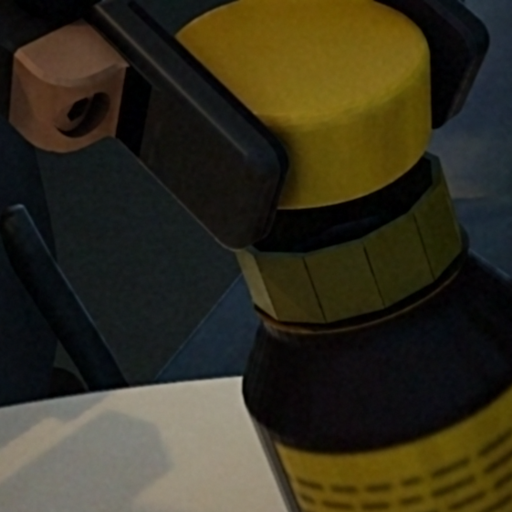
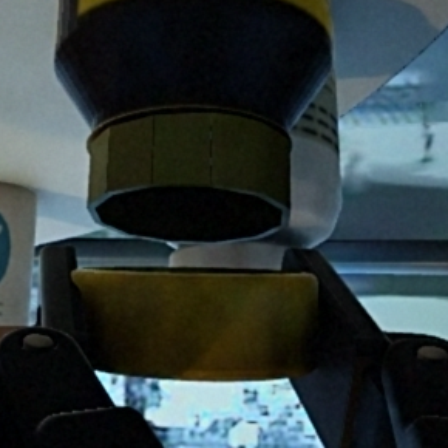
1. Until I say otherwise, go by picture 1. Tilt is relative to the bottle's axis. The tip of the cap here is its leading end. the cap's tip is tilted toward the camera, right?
no
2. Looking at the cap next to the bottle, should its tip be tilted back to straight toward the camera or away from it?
Its tip should be tilted back toward the camera.
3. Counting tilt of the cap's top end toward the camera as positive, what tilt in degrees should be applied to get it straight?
-11°
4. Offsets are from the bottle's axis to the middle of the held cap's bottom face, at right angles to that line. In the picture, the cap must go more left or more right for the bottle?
More right
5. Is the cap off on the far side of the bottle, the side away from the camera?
Yes
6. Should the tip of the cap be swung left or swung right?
It should be swung right.
